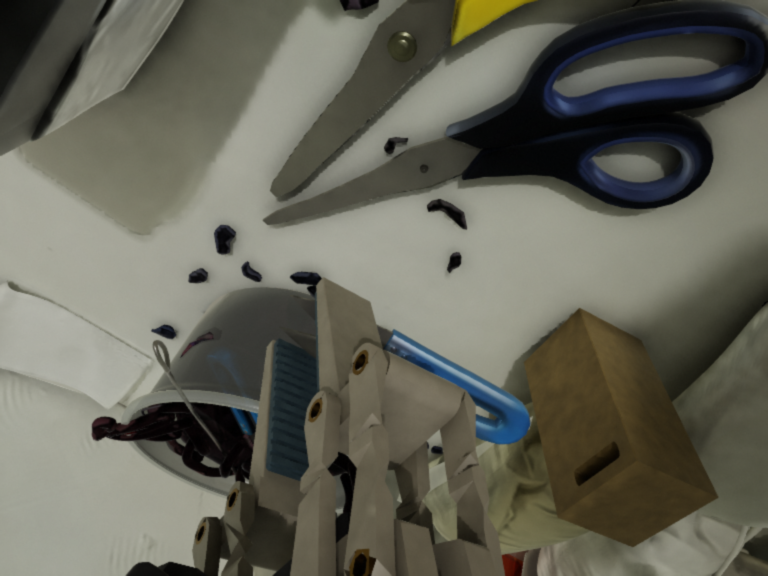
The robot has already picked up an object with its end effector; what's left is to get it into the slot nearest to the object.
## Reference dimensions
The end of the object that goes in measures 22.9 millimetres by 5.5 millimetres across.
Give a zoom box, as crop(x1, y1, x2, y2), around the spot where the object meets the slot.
crop(440, 326, 690, 576)
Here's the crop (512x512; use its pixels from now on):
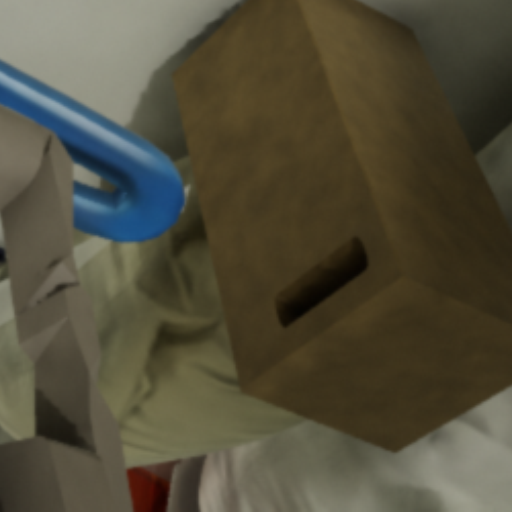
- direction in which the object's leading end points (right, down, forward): [0.85, 0.47, 0.21]
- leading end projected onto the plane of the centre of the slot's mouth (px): (310, 277)
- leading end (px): (173, 217)
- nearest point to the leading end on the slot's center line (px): (181, 222)

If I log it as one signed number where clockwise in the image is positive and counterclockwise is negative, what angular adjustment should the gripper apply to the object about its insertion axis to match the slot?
11°

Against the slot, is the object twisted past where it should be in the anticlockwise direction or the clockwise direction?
anticlockwise
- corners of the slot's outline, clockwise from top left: (272, 297), (358, 233), (370, 266), (281, 330)
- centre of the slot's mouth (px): (319, 282)

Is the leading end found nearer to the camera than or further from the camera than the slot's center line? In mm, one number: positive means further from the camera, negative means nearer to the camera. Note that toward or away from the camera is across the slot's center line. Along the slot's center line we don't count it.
3

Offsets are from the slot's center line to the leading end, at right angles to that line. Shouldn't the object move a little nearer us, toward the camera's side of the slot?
Yes

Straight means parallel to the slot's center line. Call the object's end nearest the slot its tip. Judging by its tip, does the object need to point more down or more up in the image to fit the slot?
up

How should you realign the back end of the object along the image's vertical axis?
Tilt it down
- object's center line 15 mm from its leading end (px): (111, 184)
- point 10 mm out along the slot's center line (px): (280, 265)
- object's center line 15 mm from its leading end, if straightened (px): (110, 189)
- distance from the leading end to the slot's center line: 3 mm
